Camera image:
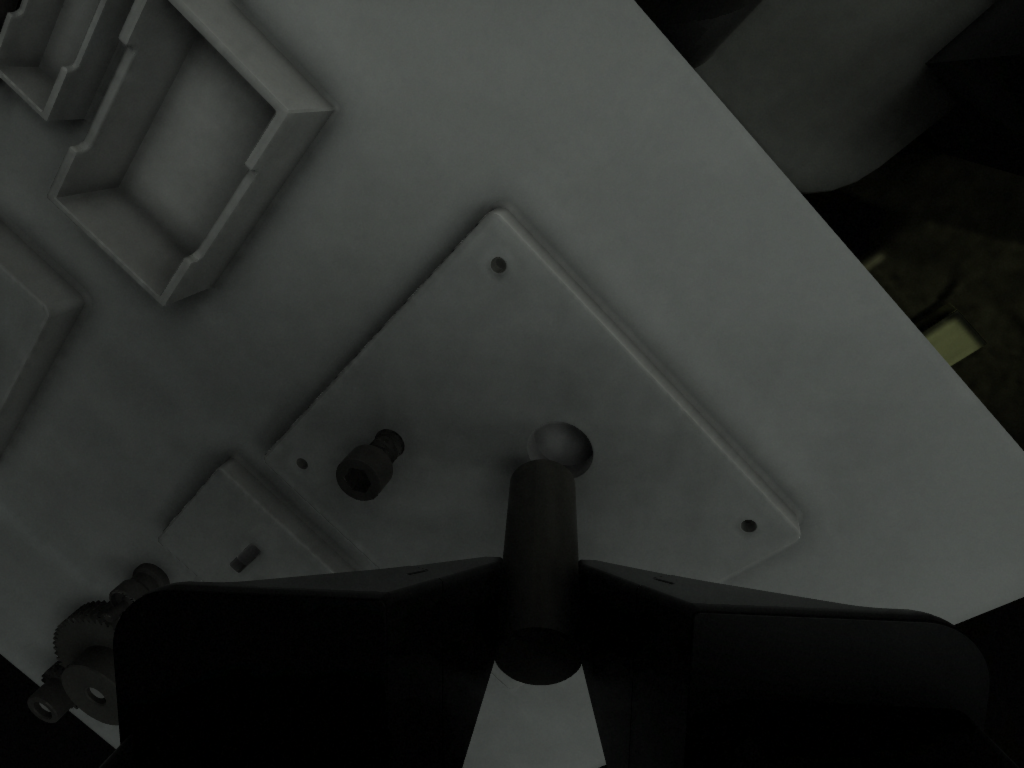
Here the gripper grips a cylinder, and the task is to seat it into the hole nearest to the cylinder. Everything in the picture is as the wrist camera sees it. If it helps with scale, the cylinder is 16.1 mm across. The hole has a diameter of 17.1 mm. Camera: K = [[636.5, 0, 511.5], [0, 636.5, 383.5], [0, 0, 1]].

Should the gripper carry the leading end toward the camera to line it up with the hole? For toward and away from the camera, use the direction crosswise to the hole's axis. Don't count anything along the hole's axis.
yes
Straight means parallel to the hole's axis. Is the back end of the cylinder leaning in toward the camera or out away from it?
away
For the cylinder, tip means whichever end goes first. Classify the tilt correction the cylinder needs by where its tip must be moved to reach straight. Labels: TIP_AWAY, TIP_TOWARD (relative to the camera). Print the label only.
TIP_AWAY
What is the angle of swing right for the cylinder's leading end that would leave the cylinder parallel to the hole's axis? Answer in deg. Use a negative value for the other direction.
13.0
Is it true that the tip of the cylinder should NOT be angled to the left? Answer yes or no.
yes
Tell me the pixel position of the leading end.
[542, 484]
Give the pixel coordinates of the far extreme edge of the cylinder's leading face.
[532, 507]
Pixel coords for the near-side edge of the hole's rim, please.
[570, 424]
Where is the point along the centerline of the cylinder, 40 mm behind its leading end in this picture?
[539, 617]
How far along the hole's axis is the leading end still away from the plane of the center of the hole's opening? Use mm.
12.1 mm
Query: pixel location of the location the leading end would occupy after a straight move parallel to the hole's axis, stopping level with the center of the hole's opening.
[552, 459]
